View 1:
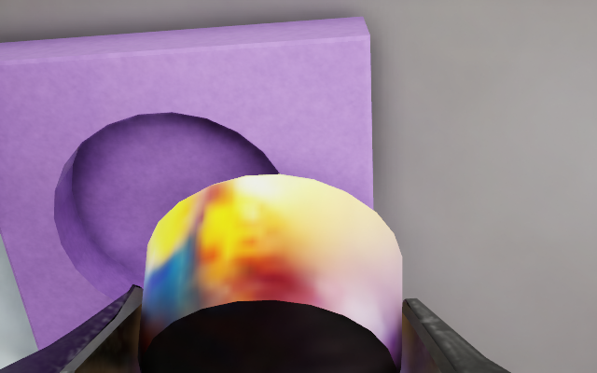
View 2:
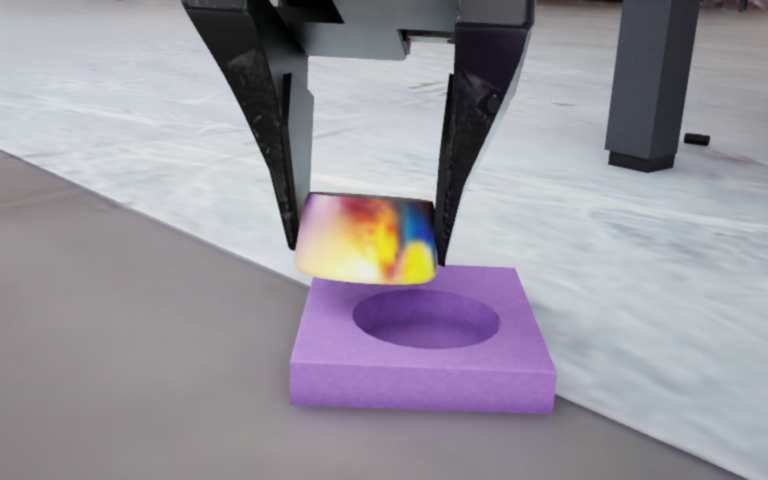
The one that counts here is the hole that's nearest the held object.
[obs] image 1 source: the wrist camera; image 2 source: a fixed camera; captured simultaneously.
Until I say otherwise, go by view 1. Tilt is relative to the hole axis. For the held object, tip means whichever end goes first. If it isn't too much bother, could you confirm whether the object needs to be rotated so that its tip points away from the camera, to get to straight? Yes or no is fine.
Yes
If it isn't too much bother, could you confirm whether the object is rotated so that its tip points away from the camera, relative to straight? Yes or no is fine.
No
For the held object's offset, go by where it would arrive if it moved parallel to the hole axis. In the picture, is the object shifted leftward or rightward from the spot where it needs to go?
It's shifted rightward.
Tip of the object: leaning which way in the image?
Left
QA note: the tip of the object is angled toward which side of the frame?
Left
